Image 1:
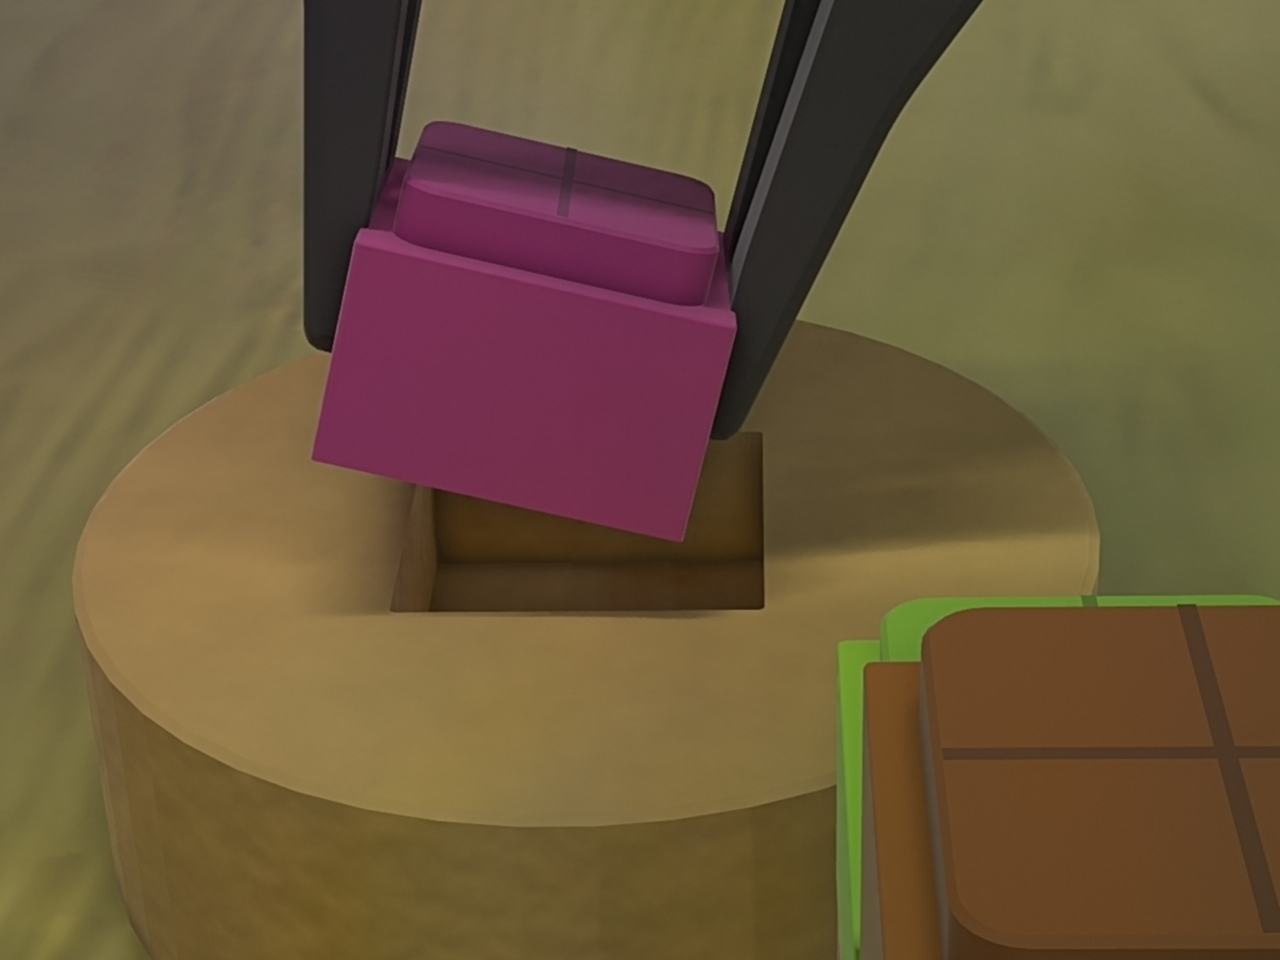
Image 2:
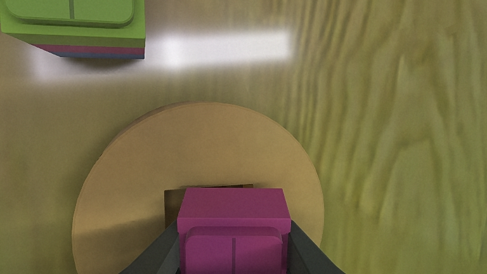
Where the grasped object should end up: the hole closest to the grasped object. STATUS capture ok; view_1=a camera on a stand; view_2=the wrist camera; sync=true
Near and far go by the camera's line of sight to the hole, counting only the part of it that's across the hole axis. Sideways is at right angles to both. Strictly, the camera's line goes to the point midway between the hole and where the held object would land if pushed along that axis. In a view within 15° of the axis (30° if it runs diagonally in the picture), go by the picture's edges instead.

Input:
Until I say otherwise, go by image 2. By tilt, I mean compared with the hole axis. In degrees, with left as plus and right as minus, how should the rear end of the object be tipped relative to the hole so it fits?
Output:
-18°
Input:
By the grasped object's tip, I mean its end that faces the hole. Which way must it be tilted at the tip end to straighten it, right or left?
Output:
left
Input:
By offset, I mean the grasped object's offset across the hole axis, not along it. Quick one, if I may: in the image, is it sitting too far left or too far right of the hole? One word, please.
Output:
right
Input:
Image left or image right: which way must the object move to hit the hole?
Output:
Image left
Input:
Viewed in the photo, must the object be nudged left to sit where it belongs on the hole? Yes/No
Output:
Yes
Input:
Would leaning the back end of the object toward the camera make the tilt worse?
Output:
No
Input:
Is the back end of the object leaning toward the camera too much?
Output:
No
